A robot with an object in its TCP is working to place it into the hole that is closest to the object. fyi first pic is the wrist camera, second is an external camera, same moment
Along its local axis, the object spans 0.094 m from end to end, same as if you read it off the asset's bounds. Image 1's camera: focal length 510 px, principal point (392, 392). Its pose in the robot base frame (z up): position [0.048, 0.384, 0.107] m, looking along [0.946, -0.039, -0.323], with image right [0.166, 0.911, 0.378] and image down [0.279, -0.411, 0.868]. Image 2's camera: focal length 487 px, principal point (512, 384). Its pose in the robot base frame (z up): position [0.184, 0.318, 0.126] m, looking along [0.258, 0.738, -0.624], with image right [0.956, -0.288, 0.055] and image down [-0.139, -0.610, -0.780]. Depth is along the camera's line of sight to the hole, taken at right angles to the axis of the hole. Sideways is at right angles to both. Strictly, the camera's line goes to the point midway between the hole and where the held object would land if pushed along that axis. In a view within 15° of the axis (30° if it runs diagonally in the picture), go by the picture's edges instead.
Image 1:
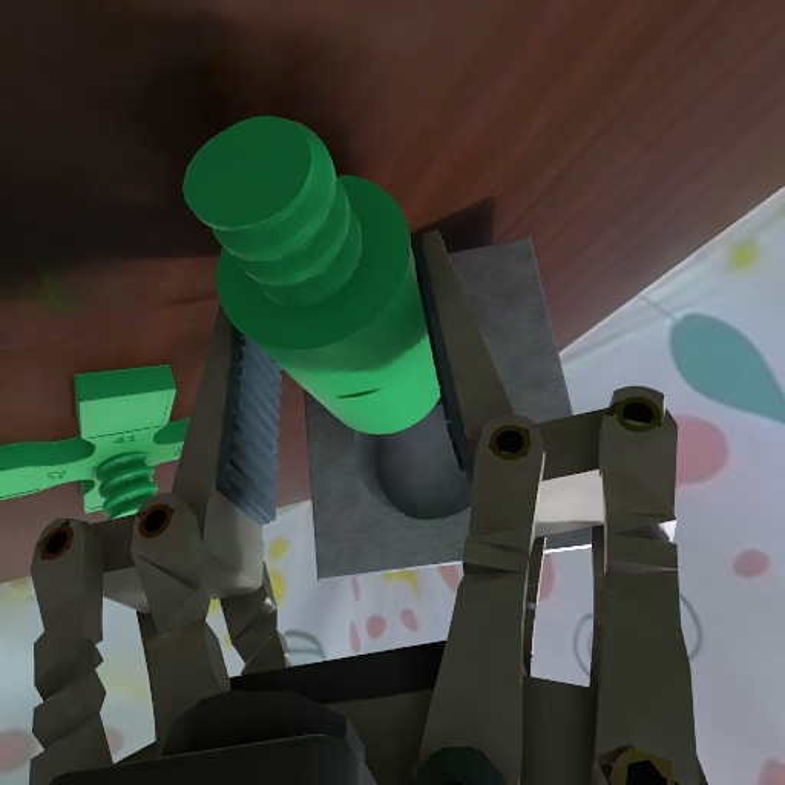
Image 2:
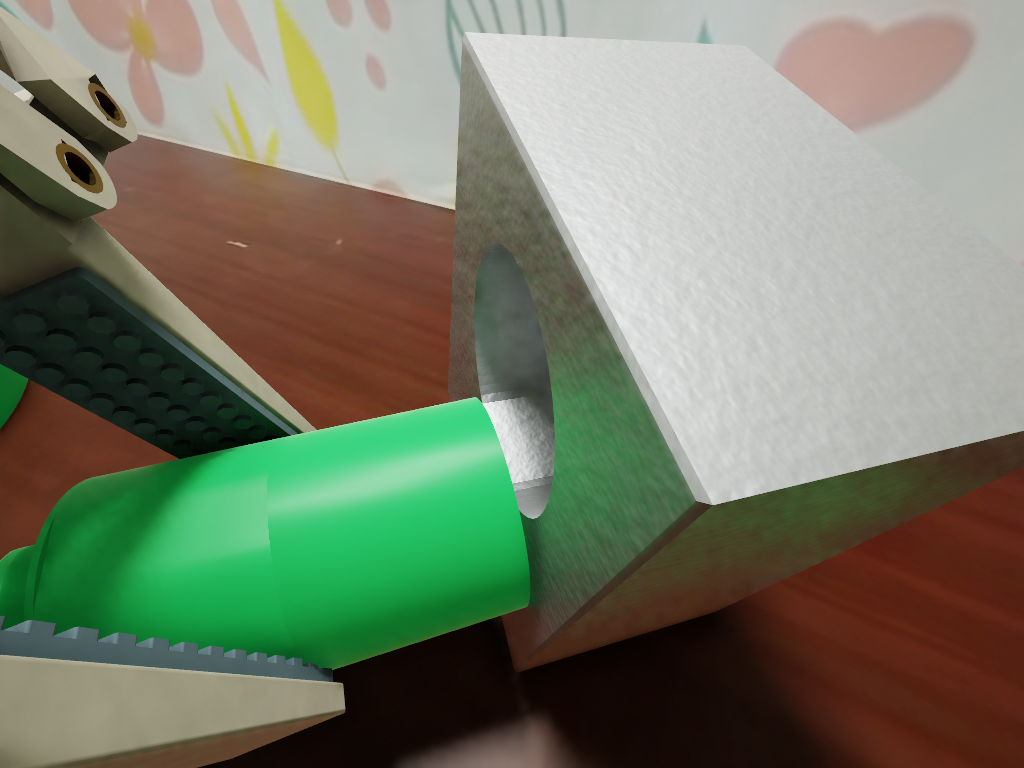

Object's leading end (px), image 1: (382, 372)
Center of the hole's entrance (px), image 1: (426, 442)
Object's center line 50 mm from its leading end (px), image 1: (335, 297)
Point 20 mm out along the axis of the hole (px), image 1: (418, 428)
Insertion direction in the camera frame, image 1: [0.17, 0.28, 0.95]
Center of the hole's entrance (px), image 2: (505, 382)
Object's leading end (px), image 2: (495, 498)
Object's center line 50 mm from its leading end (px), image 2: (227, 569)
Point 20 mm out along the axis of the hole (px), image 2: (388, 399)
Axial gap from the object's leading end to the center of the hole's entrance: 1.8 mm
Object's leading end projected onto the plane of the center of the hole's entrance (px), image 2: (504, 496)
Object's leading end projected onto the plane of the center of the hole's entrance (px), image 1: (383, 373)
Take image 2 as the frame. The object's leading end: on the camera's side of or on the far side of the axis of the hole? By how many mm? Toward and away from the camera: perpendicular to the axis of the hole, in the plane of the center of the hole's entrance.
Far side, 17.3 mm
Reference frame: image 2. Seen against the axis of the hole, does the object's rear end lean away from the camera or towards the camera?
Away
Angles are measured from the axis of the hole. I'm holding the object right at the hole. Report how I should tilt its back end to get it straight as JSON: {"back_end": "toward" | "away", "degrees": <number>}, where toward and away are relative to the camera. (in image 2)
{"back_end": "toward", "degrees": 2}
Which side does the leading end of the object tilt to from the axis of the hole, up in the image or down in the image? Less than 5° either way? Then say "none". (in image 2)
none
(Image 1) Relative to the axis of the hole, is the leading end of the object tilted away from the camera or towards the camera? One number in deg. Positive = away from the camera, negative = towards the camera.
-3
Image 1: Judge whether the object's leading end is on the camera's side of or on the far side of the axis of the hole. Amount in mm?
Far side, 27.2 mm
